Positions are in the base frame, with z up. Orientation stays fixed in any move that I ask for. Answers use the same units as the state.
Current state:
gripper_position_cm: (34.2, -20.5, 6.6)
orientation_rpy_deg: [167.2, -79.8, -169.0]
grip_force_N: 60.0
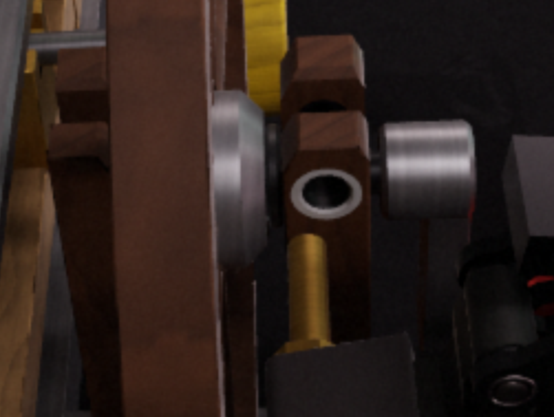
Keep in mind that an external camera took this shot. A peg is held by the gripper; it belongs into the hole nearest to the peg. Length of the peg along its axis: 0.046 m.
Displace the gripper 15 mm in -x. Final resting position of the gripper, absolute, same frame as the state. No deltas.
(32.7, -20.5, 6.6)
